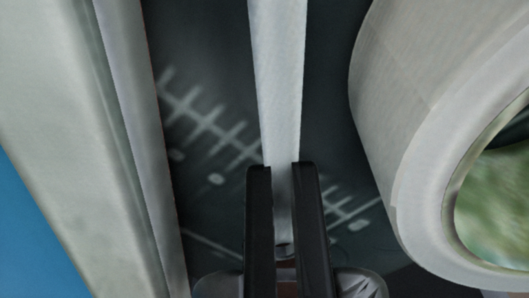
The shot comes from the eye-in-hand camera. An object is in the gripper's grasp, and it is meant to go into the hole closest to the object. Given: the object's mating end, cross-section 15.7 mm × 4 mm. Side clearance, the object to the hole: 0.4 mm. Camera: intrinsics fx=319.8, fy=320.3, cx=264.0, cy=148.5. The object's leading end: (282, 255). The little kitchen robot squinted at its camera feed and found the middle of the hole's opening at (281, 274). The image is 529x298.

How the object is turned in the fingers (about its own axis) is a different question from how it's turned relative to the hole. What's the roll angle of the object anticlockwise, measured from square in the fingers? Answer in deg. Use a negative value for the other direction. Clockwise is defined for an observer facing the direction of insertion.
+5
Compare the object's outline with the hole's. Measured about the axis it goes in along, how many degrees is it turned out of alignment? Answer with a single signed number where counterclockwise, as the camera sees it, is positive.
+6 degrees
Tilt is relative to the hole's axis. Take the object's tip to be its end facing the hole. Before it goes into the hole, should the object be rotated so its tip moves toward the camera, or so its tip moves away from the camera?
It should be rotated so its tip moves toward the camera.
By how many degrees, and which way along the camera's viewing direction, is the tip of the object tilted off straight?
6° away from the camera
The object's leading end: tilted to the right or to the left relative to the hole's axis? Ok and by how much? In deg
0°
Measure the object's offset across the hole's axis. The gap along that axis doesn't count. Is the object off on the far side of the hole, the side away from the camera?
Yes
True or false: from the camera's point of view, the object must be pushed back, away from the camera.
False
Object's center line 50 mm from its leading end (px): (280, 171)
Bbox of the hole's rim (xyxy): [259, 268, 304, 281]
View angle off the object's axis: 26°
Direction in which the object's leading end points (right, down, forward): [0.05, 0.70, 0.71]
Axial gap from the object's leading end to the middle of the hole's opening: 2.4 mm
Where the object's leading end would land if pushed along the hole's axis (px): (282, 258)
